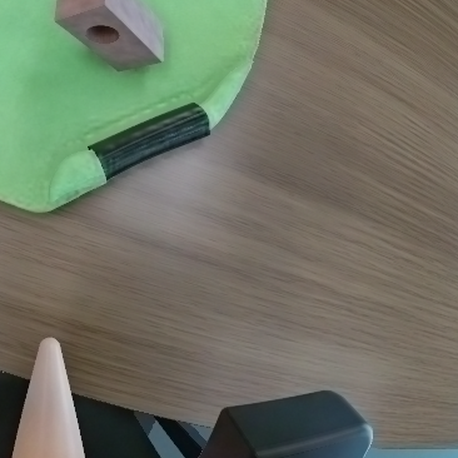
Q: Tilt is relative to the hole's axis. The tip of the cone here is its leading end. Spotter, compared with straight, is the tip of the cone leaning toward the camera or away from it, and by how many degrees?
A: Toward the camera, 6.0°
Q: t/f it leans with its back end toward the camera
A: false
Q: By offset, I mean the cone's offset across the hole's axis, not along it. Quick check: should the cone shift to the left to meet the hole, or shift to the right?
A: It should shift to the right.
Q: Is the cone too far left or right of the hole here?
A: left
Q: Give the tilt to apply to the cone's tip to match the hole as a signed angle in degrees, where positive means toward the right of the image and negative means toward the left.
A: +4.1°
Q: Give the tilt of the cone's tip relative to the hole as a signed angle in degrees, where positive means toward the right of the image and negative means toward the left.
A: -4.1°
